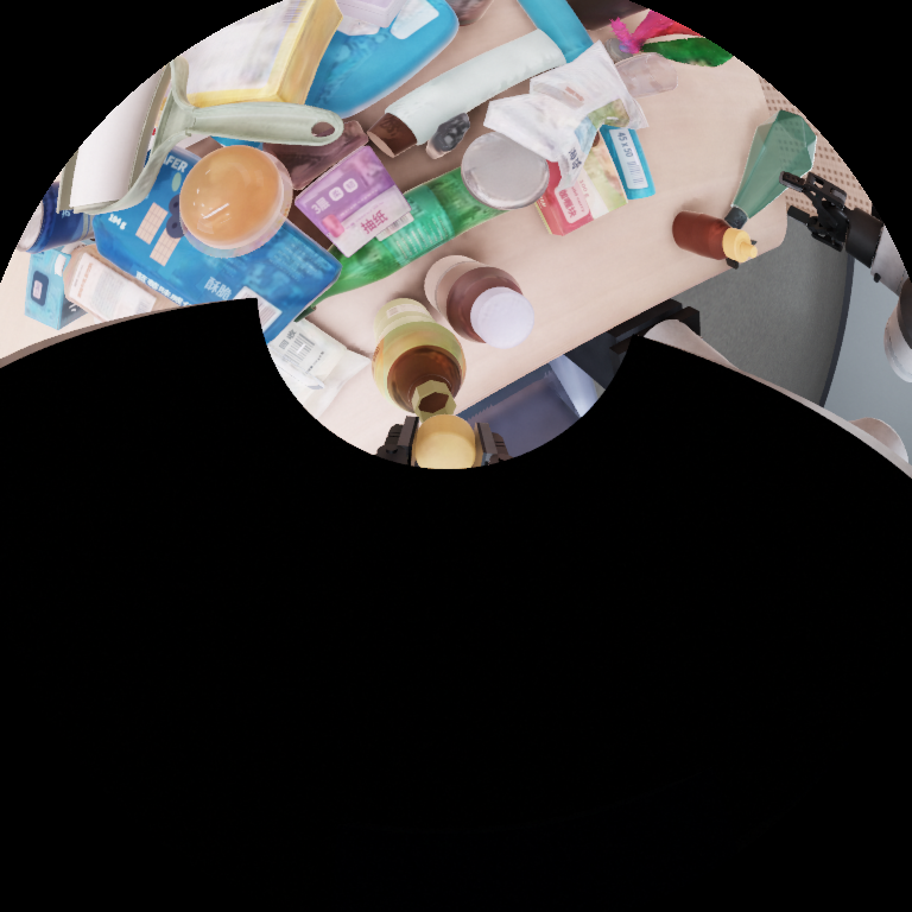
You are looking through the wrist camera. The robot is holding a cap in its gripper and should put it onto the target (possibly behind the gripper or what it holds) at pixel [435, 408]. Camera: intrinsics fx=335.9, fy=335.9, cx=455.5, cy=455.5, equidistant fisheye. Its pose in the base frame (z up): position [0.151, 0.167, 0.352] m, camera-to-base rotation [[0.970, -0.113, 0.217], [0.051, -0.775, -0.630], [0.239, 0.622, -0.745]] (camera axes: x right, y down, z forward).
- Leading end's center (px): (445, 437)
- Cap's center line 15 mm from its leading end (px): (445, 455)
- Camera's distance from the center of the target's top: 20.1 cm
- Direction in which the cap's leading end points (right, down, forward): [-0.01, -0.63, 0.78]
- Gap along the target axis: 0.0278 m
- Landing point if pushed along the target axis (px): (435, 410)
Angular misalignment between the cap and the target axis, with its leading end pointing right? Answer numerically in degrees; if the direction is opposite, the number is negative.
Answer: 13
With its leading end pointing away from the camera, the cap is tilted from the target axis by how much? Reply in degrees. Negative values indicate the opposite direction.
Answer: 4
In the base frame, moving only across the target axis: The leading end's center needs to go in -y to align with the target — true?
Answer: No
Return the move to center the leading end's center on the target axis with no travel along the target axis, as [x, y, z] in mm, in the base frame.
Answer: [0.1, 1.6, 0.0]
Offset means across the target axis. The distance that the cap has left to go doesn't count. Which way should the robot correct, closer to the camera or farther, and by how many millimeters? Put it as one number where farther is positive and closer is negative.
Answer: -1.5 mm
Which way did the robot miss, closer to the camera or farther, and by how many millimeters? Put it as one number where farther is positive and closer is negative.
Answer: +1.5 mm
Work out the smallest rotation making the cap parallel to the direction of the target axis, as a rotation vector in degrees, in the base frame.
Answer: [0, 13, 0]
